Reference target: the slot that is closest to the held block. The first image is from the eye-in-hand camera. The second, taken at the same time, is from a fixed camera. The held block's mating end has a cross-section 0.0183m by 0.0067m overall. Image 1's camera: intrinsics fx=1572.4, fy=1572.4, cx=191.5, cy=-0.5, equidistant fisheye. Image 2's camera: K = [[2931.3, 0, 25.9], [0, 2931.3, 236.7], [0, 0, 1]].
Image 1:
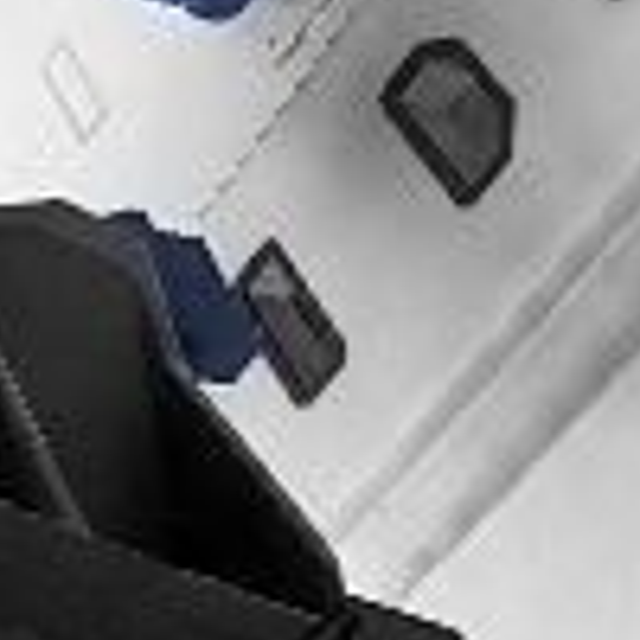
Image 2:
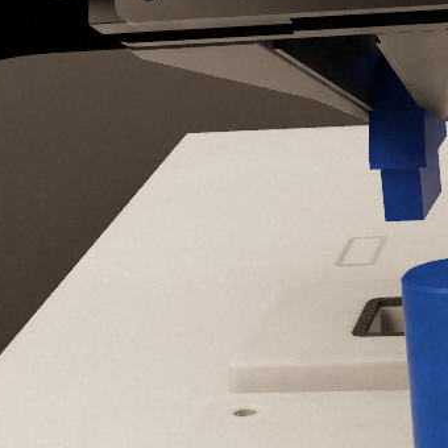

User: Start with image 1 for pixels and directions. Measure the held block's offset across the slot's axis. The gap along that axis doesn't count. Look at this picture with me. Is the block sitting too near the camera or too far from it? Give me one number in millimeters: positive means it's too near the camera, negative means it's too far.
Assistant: +9.8 mm

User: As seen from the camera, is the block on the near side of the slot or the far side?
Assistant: near

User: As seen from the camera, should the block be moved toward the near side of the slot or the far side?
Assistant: far

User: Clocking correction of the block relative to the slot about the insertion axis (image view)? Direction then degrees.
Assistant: CCW 3 deg

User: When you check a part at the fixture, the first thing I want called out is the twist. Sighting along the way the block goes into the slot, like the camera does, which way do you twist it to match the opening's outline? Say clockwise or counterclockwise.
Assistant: counterclockwise
